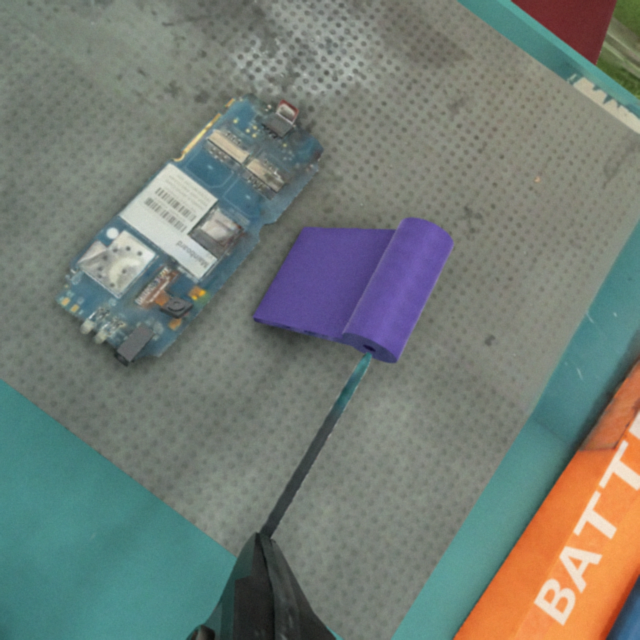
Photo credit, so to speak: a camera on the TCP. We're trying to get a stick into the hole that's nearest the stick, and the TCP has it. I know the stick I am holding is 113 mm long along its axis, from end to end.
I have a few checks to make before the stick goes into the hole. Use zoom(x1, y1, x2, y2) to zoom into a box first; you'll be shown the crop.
zoom(300, 310, 450, 460)
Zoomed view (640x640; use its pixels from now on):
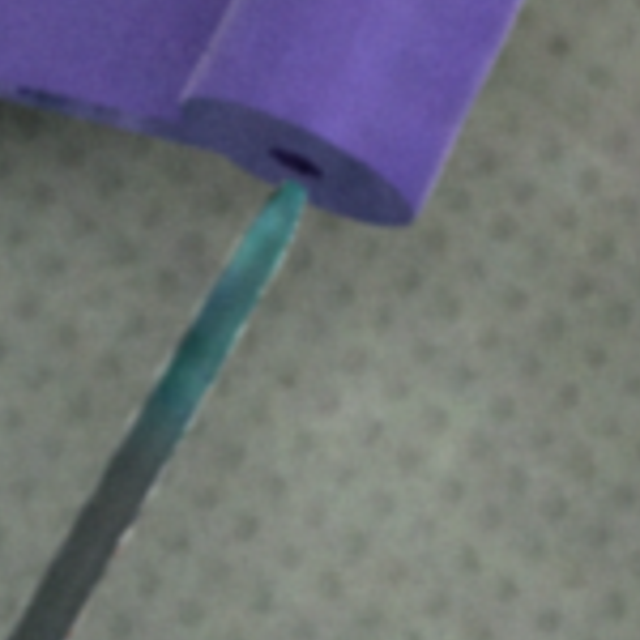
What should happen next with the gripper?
Swing the stick's rear end 3 degrees right and 5 degrees to the far side, pivoting on its leading end. Shift the stick 0.7 mm left and 3.8 mm to the far side. Then push it straight in.
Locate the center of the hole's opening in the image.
(296, 163)
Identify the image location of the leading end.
(295, 186)
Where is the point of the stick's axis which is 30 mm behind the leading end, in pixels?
(88, 547)
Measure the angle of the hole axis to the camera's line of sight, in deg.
75 degrees
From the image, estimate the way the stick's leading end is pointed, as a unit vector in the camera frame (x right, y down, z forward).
[0.50, -0.80, 0.33]
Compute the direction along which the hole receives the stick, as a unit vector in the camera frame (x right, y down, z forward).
[0.46, -0.85, 0.26]
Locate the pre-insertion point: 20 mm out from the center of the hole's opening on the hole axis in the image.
(175, 403)
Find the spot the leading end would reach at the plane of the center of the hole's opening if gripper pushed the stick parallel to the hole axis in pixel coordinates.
(311, 156)
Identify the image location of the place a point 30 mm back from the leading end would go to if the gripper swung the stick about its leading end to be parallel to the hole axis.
(107, 562)
